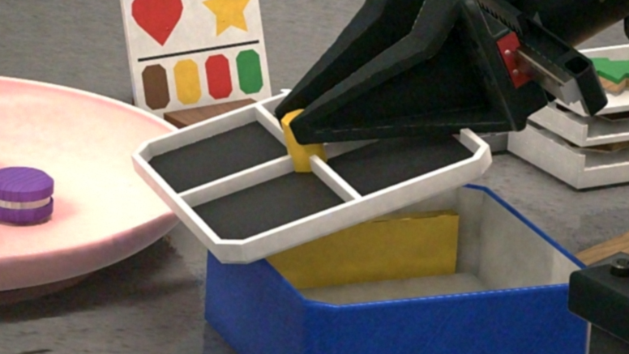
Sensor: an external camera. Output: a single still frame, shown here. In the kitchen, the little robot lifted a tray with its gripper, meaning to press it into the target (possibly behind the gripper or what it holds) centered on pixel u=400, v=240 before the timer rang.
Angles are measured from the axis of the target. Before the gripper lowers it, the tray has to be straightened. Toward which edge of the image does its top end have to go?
Right

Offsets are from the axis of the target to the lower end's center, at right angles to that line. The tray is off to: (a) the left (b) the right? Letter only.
a

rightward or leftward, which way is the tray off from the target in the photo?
leftward

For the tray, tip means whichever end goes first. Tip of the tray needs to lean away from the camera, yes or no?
No

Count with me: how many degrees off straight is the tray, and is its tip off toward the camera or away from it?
7 degrees, away from the camera.

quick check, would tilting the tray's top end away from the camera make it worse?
no

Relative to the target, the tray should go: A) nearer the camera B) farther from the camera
A
